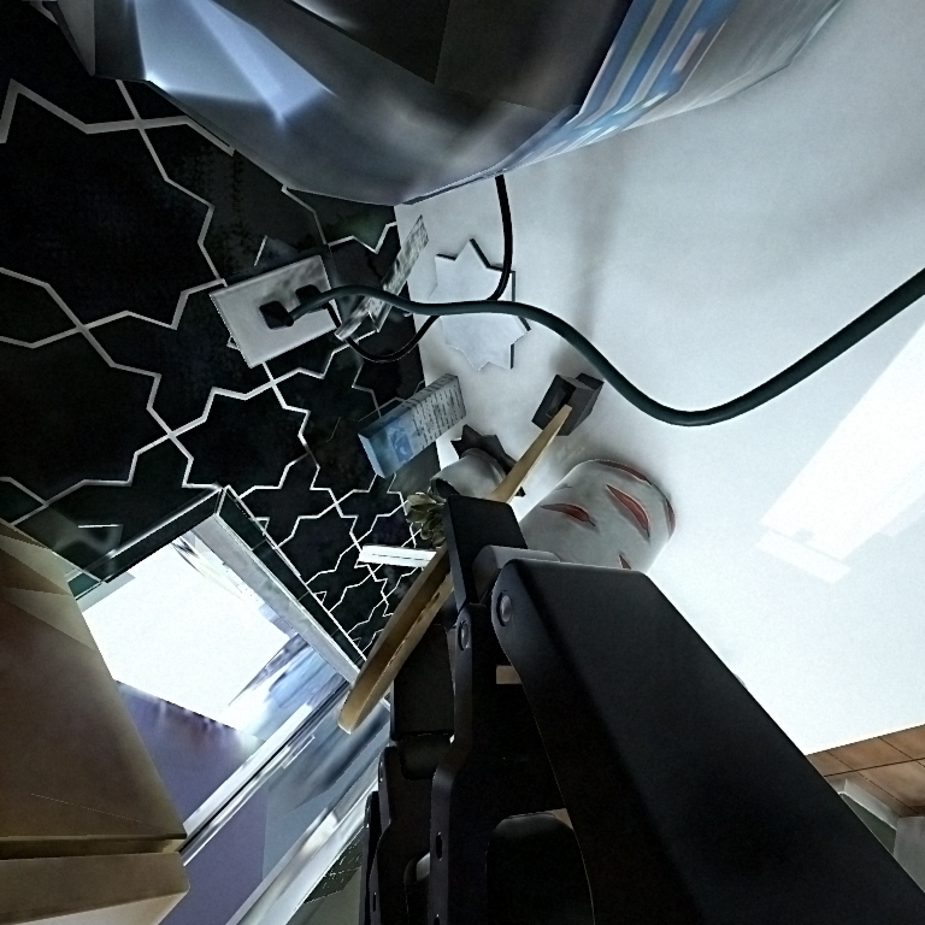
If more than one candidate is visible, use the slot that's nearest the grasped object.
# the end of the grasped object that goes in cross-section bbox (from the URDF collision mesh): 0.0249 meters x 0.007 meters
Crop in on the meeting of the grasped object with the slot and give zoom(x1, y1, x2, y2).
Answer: zoom(480, 360, 610, 490)
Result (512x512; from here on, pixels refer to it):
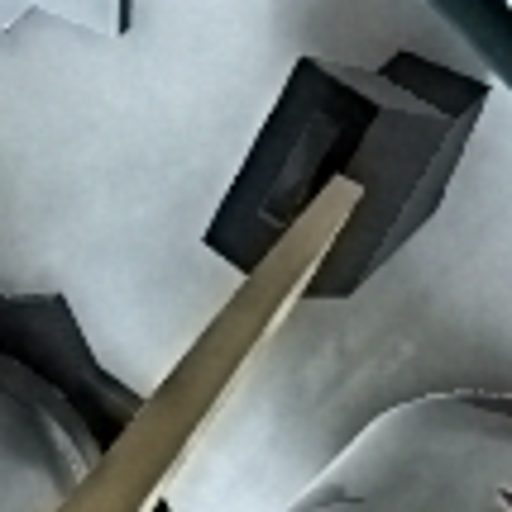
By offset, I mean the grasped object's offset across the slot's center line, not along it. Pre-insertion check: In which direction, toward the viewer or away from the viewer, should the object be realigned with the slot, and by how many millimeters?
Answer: Away from the viewer, 12 mm
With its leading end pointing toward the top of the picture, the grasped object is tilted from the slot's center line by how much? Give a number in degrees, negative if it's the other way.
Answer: +14
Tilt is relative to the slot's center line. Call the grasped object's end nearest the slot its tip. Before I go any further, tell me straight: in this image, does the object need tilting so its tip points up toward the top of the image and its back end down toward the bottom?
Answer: No
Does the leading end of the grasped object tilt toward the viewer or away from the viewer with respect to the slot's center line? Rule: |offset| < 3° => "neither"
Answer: away
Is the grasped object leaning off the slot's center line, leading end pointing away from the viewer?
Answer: yes
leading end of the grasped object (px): x=327, y=222
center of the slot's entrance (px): x=299, y=171
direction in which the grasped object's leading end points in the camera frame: [0.40, -0.34, 0.85]
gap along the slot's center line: 4 mm
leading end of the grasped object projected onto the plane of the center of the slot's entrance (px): x=337, y=223
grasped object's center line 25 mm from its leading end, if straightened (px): x=265, y=217
